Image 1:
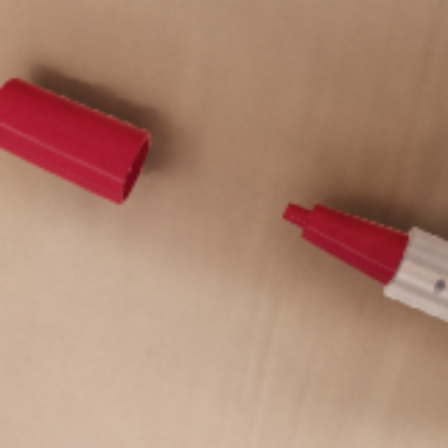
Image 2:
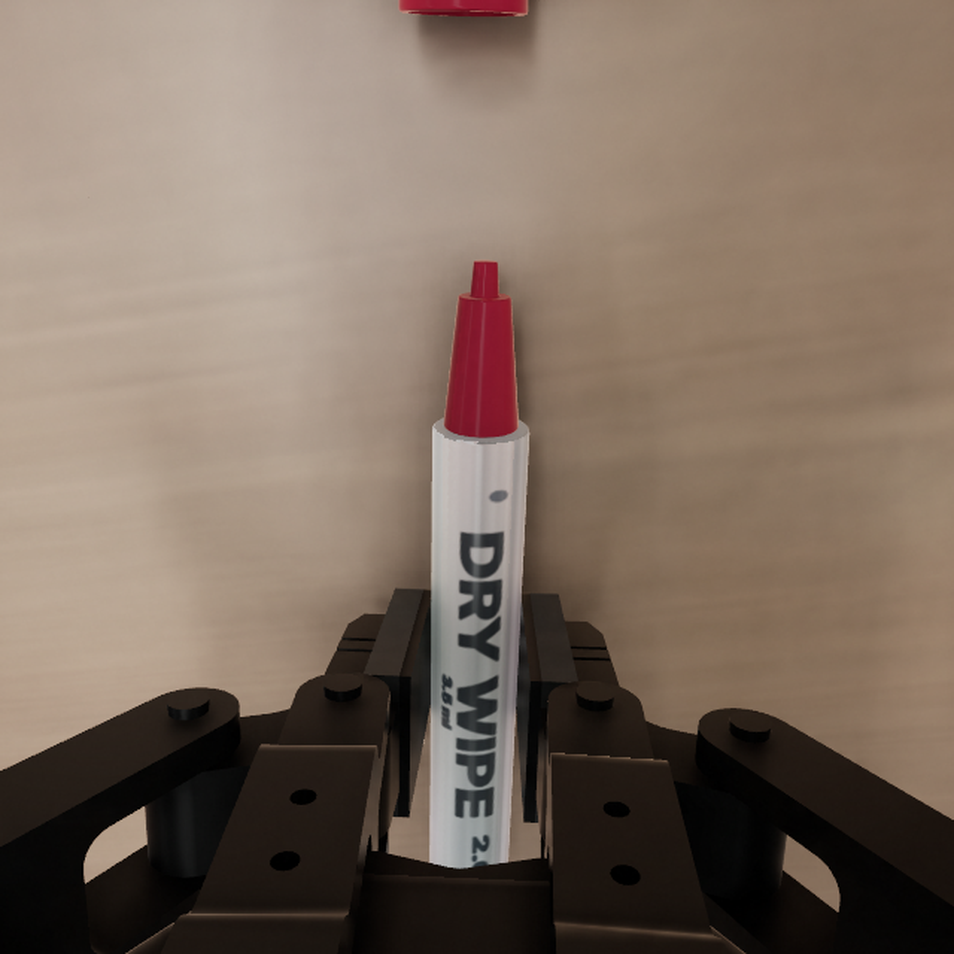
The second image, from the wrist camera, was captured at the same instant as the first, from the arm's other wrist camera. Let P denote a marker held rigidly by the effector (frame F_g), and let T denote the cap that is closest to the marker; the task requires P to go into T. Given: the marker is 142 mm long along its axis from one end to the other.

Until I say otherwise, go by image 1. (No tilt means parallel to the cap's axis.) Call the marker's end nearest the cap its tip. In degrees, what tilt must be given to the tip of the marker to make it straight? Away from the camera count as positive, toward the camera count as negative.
-4°
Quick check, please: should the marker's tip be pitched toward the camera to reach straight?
Yes
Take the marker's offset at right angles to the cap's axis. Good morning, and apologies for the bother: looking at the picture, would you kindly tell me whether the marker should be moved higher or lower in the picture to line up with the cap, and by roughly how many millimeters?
Lower, by 4.2 mm
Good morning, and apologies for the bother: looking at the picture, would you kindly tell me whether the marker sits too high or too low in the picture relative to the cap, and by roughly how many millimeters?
Too high, by 4.2 mm
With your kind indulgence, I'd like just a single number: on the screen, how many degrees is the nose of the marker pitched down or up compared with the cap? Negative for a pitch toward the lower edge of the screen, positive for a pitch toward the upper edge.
+3°
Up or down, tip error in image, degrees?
Up 3°
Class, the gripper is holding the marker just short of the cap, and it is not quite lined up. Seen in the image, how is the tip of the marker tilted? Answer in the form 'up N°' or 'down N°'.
up 3°
